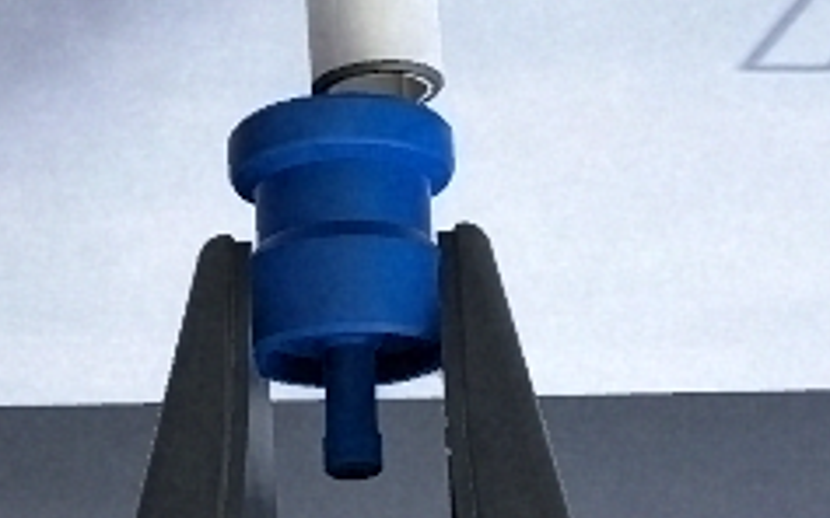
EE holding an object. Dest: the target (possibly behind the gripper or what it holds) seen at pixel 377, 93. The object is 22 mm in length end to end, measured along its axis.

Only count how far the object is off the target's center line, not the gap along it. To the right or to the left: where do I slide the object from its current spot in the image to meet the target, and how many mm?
To the right, 2.5 mm
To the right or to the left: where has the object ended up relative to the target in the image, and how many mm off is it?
To the left, 2.5 mm
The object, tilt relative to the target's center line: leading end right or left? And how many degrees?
right, 1.6 deg
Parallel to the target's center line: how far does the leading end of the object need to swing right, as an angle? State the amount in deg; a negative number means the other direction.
-1.6
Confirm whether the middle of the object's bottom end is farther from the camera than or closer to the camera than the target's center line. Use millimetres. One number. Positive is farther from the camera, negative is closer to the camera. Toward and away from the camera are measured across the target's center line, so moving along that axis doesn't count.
-1.9
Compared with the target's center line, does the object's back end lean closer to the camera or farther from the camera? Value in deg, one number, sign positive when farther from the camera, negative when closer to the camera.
-1.3
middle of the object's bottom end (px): (340, 132)
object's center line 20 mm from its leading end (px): (352, 446)
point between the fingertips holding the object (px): (360, 286)
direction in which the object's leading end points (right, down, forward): [-0.03, -0.95, 0.32]
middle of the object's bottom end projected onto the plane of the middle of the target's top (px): (336, 85)
